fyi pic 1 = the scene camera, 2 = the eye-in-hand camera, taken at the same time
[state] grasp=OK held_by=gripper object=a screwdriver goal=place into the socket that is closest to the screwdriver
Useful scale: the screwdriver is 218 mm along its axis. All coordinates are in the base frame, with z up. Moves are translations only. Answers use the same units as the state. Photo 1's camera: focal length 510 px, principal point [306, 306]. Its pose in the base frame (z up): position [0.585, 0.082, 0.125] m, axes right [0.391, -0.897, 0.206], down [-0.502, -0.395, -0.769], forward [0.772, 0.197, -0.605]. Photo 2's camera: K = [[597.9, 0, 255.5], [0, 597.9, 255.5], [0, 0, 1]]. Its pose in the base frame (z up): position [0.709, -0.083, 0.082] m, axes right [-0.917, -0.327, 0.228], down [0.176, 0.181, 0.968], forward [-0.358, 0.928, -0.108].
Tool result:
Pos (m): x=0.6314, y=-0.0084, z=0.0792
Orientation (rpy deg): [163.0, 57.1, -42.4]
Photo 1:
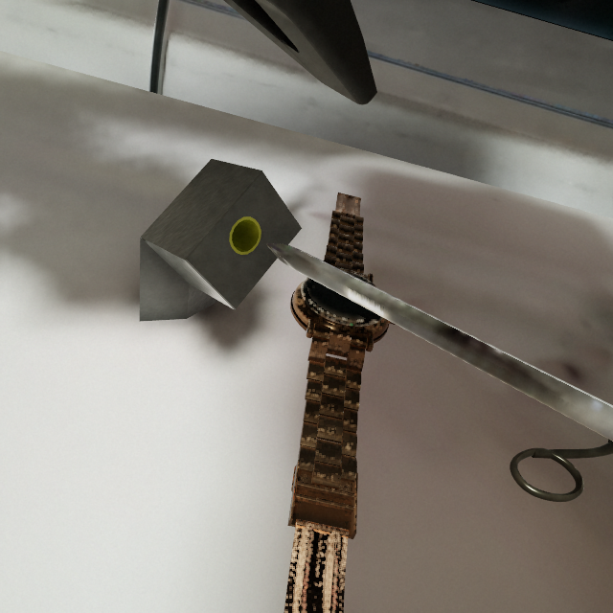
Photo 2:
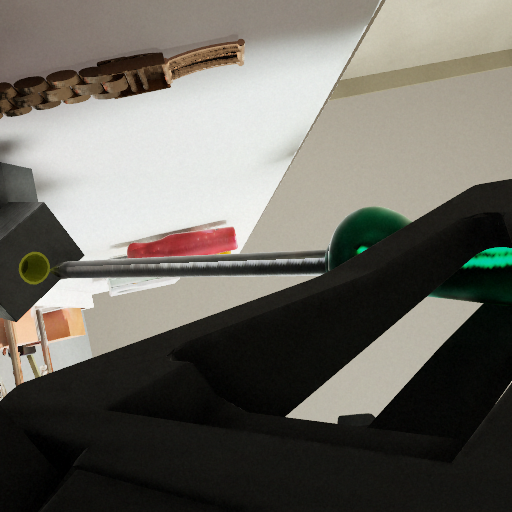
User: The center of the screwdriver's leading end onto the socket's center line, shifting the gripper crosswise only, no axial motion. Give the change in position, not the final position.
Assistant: x=0.0000, y=0.0000, z=0.0000
